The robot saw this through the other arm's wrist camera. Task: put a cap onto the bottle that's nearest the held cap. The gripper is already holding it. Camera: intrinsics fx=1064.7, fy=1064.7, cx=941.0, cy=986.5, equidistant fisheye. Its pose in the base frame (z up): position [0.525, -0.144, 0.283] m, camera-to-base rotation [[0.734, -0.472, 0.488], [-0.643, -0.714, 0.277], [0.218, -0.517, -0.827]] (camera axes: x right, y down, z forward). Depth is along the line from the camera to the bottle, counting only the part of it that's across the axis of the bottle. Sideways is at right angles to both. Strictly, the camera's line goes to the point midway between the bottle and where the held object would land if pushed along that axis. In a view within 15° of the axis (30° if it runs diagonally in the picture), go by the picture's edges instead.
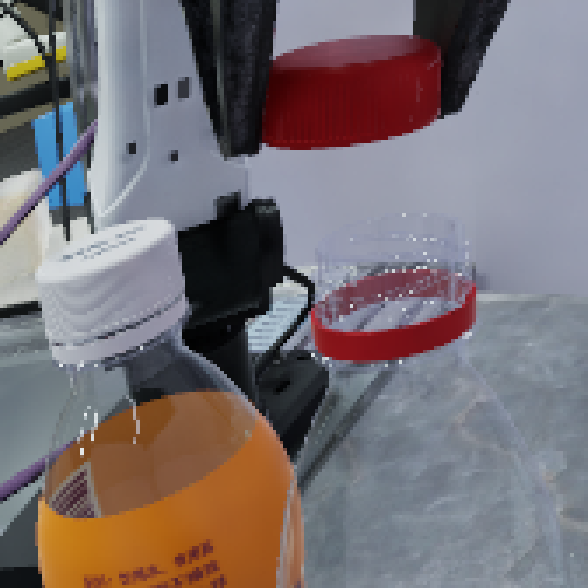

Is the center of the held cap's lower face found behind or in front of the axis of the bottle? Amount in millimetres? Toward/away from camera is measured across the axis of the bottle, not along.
6 mm behind

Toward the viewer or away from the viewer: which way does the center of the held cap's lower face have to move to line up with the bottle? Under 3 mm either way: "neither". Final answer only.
toward

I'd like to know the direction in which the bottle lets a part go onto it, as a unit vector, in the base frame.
[0.00, 0.00, -1.00]

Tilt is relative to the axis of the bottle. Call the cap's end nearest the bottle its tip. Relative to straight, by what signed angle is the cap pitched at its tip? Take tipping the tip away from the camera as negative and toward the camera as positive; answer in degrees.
-3°

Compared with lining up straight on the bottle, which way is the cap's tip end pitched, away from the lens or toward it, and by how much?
Away from the lens, 3°

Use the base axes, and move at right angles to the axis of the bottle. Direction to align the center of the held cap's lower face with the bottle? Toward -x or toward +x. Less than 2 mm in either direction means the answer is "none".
+x

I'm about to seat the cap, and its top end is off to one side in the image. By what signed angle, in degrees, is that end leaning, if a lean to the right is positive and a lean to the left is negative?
2°

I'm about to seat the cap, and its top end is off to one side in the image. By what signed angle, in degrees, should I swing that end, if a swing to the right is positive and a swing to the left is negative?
-2°

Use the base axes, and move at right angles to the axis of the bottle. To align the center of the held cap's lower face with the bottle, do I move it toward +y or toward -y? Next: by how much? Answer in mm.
7 mm -y

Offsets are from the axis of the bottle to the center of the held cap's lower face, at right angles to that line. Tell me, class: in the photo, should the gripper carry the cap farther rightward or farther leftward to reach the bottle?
It should carry it farther rightward.

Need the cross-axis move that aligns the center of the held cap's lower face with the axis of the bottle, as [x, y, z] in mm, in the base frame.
[4.2, -7.0, 0.0]

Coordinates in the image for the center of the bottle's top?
[390, 234]

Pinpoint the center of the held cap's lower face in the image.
[349, 123]

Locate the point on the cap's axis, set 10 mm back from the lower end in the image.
[350, 65]

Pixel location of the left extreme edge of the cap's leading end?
[259, 137]

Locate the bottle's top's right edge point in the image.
[465, 223]

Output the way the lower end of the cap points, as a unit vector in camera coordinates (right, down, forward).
[-0.27, 0.48, 0.83]

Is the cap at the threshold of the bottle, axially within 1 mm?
no

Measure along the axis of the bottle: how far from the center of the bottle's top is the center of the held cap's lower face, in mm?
19 mm

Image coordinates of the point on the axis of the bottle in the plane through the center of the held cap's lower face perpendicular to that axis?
[387, 124]

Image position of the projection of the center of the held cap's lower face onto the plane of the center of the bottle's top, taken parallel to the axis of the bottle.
[353, 230]
